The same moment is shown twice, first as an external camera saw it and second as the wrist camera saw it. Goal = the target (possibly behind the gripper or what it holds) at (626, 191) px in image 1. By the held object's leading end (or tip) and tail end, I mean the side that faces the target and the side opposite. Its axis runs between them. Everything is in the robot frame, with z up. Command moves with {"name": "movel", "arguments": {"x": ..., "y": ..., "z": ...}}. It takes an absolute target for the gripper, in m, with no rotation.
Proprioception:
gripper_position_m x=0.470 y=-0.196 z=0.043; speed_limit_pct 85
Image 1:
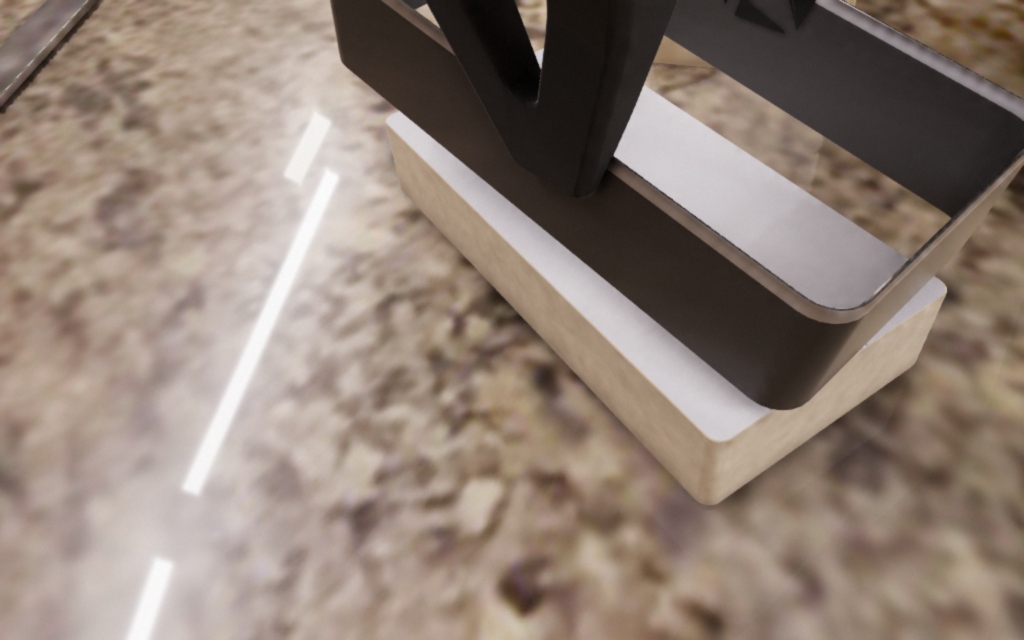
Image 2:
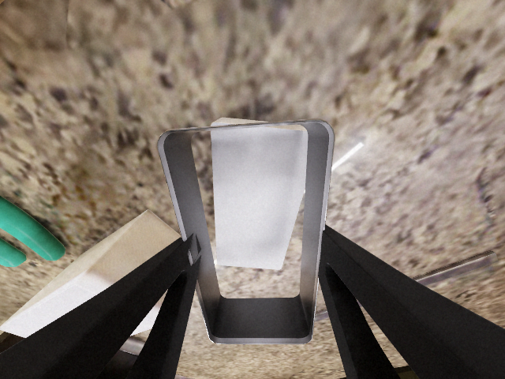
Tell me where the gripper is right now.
x=0.470 y=-0.196 z=0.043
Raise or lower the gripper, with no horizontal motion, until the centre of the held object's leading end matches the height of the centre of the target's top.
{"name": "movel", "arguments": {"x": 0.470, "y": -0.196, "z": 0.031}}
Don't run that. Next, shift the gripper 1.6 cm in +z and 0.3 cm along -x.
{"name": "movel", "arguments": {"x": 0.467, "y": -0.196, "z": 0.059}}
